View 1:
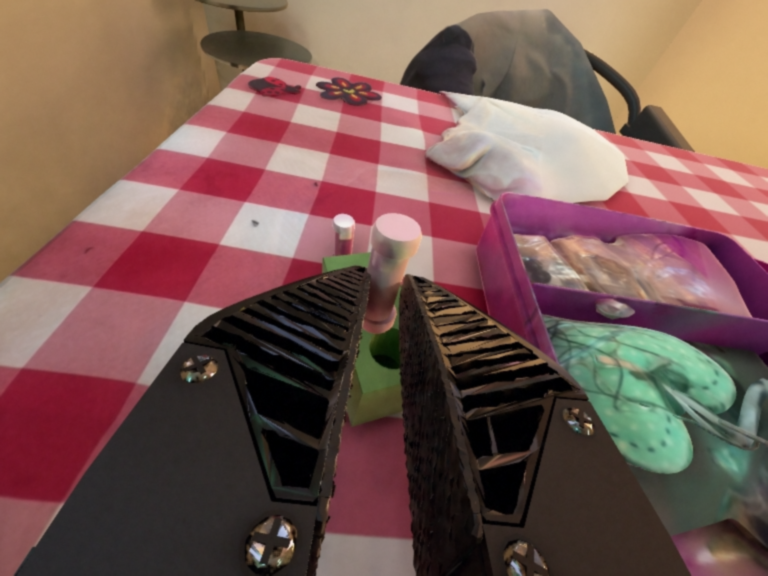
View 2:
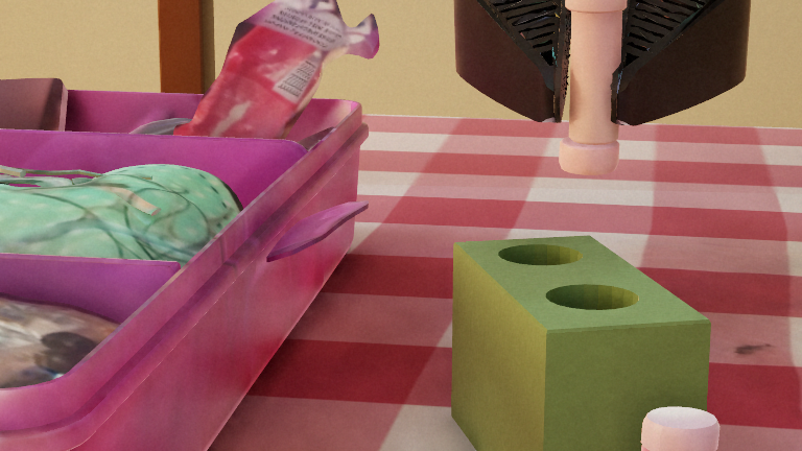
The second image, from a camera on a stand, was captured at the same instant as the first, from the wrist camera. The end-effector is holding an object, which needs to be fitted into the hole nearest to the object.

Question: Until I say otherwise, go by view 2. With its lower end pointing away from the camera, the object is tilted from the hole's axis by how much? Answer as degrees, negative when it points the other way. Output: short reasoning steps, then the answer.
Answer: If it were straight, the object would be seen about 79° from end-on
It's seen about 75° from end-on
Its tail end leans 79 - 75 = 4° towards the camera, so its lower end points away from the camera
Final answer: 4
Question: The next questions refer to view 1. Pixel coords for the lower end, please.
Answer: (375, 320)
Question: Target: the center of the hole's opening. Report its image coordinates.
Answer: (392, 347)
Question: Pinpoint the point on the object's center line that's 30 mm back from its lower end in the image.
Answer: (392, 254)
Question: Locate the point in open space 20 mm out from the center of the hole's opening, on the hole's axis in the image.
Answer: (403, 319)
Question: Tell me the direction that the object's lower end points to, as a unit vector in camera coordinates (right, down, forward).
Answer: [-0.17, 0.67, 0.73]
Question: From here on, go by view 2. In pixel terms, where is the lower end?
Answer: (588, 168)
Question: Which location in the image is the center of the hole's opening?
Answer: (540, 254)
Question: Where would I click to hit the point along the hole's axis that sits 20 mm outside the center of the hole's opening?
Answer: (542, 163)
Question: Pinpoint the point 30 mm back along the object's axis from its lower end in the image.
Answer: (593, 27)
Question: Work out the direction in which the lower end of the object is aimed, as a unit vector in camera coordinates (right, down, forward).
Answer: [0.00, 0.96, 0.29]
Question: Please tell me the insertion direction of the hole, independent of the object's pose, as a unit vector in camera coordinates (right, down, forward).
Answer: [0.00, 0.97, 0.23]
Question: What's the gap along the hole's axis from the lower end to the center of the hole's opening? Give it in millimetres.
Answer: 19.0 mm
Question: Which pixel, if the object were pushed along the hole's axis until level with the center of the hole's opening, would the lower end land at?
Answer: (585, 255)
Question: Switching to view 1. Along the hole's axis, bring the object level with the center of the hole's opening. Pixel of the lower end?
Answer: (367, 346)
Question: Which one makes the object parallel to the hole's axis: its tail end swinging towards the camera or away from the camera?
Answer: towards
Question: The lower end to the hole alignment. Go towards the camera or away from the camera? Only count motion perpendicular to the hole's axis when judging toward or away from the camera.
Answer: away
